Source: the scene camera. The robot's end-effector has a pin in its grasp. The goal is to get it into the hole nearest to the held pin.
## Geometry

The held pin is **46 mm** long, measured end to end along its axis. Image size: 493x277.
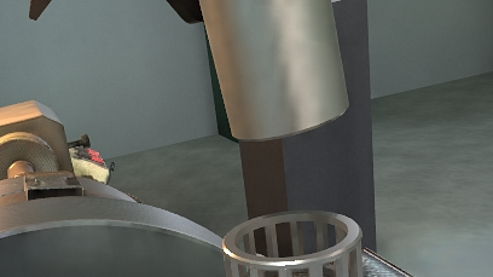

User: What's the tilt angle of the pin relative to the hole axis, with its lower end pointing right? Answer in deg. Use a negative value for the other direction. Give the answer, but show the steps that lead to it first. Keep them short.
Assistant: Lower end at (289,122)
10 mm back along its center line: (277,64)
If it were straight, that would be at (283,63)
The difference has a component of 6.8 px left
At about 6.26 px/mm, that's 6.8 / 6.26 = 1.1 mm
Its top leans asin(1.1 / 10) = 6° that way, so its lower end points right
Final answer: 6

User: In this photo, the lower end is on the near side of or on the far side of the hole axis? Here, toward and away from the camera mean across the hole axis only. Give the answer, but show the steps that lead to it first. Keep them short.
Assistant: Lower end at (289,122), hole at (289,234)
Gap along the axis ≈ 20.3 mm
Pushed straight in, it lands at (298,229)
Its miss has a component of 3.8 px to the far side
Scale that way ≈ 2.05 px/mm
Offset = 3.8 / 2.05 = 1.9 mm
Final answer: far side
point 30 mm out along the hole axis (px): (273,68)
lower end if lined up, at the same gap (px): (278,126)
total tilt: 6°
